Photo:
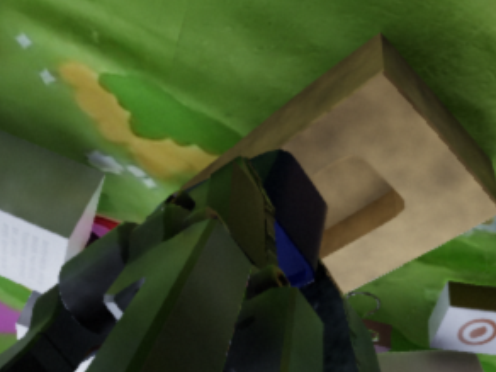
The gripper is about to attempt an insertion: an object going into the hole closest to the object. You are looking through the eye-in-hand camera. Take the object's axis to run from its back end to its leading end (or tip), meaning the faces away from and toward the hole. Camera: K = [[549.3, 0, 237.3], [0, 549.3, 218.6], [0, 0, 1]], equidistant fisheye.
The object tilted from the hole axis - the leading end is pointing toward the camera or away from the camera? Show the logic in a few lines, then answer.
Leading end at [238, 207]
10 mm back along its center line: [227, 231]
If it were straight, that would be at [231, 233]
The difference has a component of 1.4 px toward the camera
At about 2.78 px/mm, that's 1.4 / 2.78 = 0.5 mm
Its back end leans asin(0.5 / 10) = 3° that way, so its leading end points away from the camera
=> away
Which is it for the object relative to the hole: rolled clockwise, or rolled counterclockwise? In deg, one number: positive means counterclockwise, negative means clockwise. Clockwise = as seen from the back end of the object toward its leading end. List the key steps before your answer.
Across its leading end, its midline runs from [212, 173] to [263, 238]
Matched to the hole, that would run from [207, 177] to [269, 235]
So it's rolled about 10° clockwise
=> -10
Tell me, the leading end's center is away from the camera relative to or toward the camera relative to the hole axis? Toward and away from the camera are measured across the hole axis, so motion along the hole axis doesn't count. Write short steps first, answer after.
Leading end at [238, 207], hole at [318, 219]
Gap along the axis ≈ 14.9 mm
Pushed straight in, it lands at [248, 172]
Its miss has a component of 33.3 px toward the camera
Scale that way ≈ 2.59 px/mm
Offset = 33.3 / 2.59 = 12.9 mm
=> toward
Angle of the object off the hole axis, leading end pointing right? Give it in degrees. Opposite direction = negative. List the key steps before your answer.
Leading end at [238, 207]
10 mm back along its center line: [227, 231]
If it were straight, that would be at [231, 233]
The difference has a component of 4.6 px left
At about 3.98 px/mm, that's 4.6 / 3.98 = 1.2 mm
Its back end leans asin(1.2 / 10) = 7° that way, so its leading end points right
=> 7
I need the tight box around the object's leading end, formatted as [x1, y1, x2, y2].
[152, 139, 335, 260]
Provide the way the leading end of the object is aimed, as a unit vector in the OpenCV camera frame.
[0.29, -0.62, 0.73]
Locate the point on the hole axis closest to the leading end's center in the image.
[314, 256]
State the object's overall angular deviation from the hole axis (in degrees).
7
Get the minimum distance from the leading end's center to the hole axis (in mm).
26.0
